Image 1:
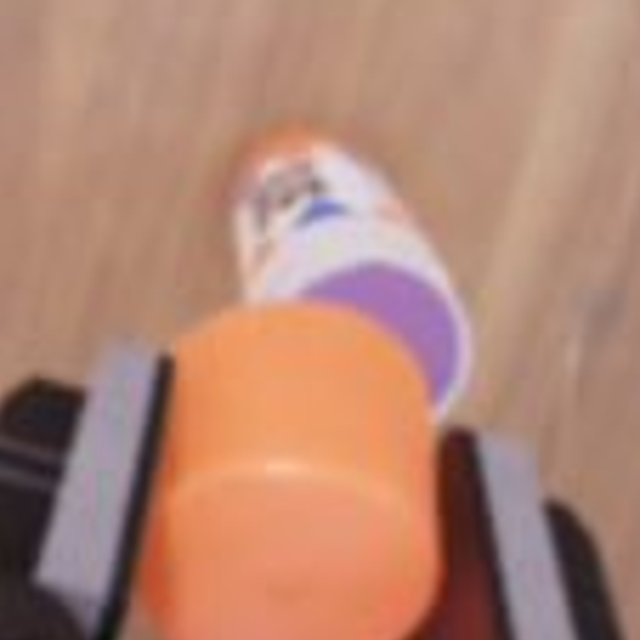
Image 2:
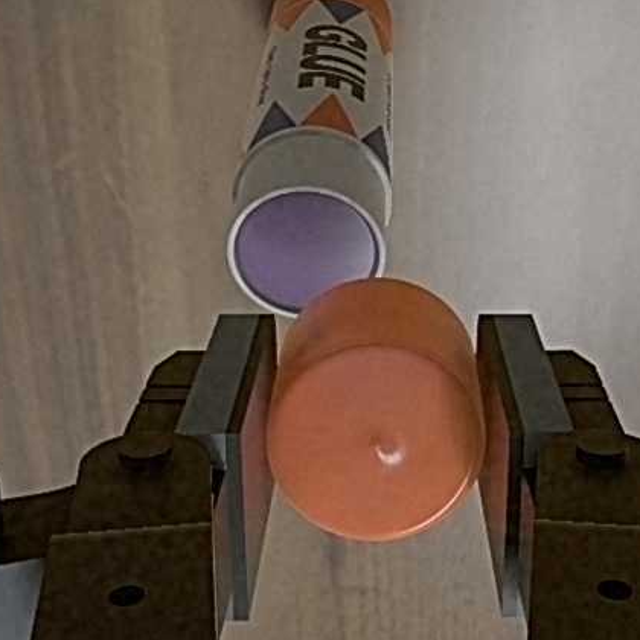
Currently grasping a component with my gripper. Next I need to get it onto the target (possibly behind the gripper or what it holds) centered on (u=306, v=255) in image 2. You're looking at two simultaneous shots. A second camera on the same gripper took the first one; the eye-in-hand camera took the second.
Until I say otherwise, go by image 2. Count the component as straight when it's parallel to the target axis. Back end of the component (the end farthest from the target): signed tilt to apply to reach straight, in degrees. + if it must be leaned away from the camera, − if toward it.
17°
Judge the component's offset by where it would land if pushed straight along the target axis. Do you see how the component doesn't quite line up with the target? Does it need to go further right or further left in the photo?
It needs to go further left.
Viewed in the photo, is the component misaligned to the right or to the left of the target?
Right
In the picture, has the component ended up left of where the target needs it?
No
